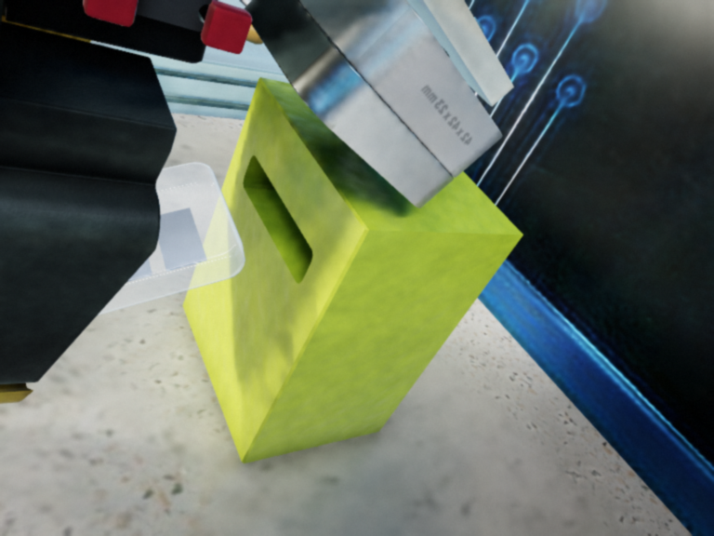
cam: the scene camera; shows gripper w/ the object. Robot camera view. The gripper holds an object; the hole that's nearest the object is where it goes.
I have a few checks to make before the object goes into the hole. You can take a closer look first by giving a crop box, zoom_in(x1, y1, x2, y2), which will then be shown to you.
zoom_in(120, 120, 370, 370)
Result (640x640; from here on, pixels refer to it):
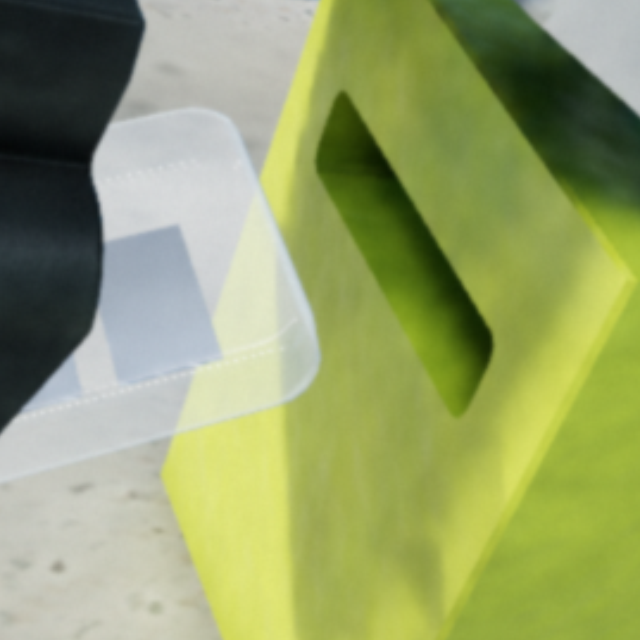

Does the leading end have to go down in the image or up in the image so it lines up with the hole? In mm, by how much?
down, 0.5 mm

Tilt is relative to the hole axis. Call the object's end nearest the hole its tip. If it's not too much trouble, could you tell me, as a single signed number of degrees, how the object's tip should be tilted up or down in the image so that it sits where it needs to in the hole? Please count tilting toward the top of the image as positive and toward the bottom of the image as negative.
-17°

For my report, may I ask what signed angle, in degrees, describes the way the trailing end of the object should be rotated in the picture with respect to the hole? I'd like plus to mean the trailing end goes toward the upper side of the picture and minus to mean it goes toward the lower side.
+17°

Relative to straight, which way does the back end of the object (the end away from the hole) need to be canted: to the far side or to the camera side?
Camera side

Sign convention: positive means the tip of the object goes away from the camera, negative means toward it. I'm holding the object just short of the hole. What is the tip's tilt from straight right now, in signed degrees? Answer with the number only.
-18

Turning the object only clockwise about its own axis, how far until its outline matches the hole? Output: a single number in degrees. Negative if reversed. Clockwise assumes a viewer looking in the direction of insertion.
1

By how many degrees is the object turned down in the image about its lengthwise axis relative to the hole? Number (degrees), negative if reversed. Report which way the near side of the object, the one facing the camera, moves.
-1

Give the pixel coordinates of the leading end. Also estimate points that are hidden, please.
[278, 234]

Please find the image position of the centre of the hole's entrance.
[395, 244]

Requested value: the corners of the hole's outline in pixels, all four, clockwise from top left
[340, 82], [498, 344], [458, 428], [311, 163]

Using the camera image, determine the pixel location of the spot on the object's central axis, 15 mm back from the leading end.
[113, 275]

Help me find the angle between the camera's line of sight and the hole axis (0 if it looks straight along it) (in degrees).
61°

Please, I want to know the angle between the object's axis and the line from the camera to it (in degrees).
84°

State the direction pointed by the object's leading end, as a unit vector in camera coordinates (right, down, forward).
[0.92, -0.27, 0.28]

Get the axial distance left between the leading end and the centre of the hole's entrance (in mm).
12.2 mm

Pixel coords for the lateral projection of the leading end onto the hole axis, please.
[278, 239]

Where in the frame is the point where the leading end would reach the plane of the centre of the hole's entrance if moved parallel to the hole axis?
[395, 239]

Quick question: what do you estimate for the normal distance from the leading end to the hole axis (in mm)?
0.5 mm
